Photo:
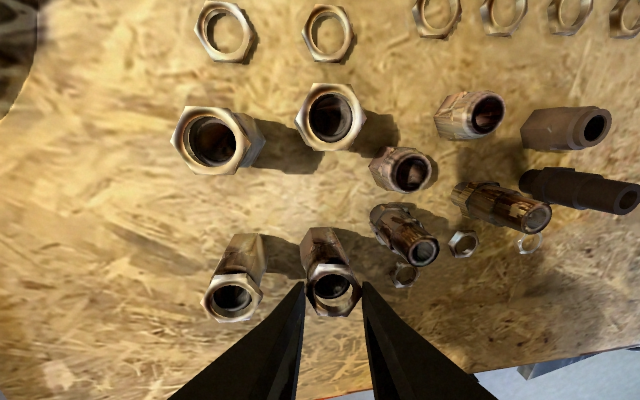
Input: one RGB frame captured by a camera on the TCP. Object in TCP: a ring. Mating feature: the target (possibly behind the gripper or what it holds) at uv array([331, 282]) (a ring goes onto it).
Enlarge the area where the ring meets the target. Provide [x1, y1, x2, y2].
[270, 230, 370, 330]
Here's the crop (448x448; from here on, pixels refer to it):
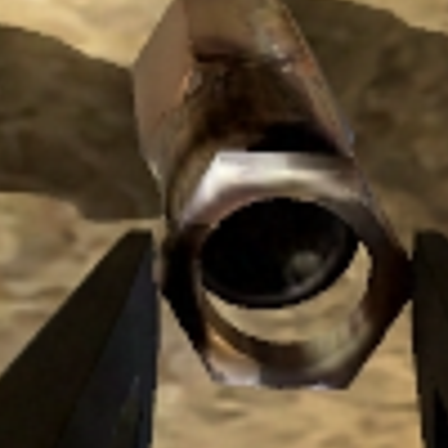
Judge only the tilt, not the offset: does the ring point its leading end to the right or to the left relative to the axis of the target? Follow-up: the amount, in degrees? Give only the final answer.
right, 8 degrees
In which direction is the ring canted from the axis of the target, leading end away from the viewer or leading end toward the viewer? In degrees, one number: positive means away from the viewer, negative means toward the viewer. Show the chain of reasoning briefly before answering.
Leading end at (283, 262)
10 mm back along its center line: (283, 314)
If it were straight, that would be at (302, 329)
The difference has a component of 17.1 px toward the viewer
At about 7.91 px/mm, that's 17.1 / 7.91 = 2.2 mm
Its rear end leans asin(2.2 / 10) = 13° that way, so its leading end points away from the viewer
So: 13
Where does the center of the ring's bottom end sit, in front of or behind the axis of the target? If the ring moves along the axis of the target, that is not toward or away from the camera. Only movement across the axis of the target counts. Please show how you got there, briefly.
Leading end at (283, 262), target at (275, 236)
Gap along the axis ≈ 6.3 mm
Pushed straight on, it lands at (272, 225)
Its miss has a component of 11.6 px toward the viewer
Scale that way ≈ 7.04 px/mm
Offset = 11.6 / 7.04 = 1.6 mm
So: in front
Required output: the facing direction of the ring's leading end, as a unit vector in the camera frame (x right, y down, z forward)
[0.06, -0.12, 0.99]
